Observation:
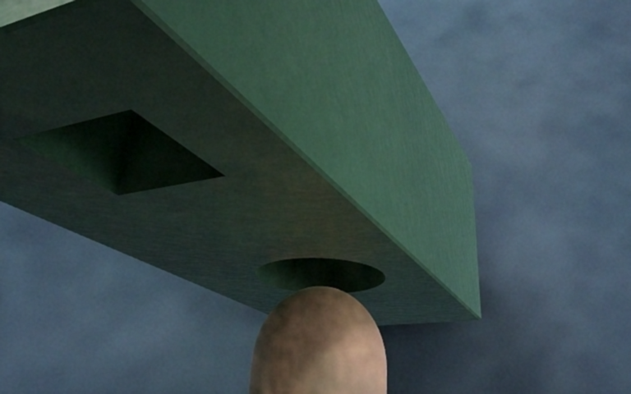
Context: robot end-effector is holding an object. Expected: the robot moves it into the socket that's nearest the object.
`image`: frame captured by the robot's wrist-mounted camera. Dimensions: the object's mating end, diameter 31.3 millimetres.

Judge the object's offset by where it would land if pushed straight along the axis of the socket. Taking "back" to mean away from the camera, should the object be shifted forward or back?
back
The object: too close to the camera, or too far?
Too close
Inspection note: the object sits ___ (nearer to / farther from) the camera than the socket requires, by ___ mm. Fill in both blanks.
Nearer to, 3.4 mm
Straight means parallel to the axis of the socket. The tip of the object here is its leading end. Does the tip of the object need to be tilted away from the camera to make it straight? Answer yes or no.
no
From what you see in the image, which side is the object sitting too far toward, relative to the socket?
The right
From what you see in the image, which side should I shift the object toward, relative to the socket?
The left
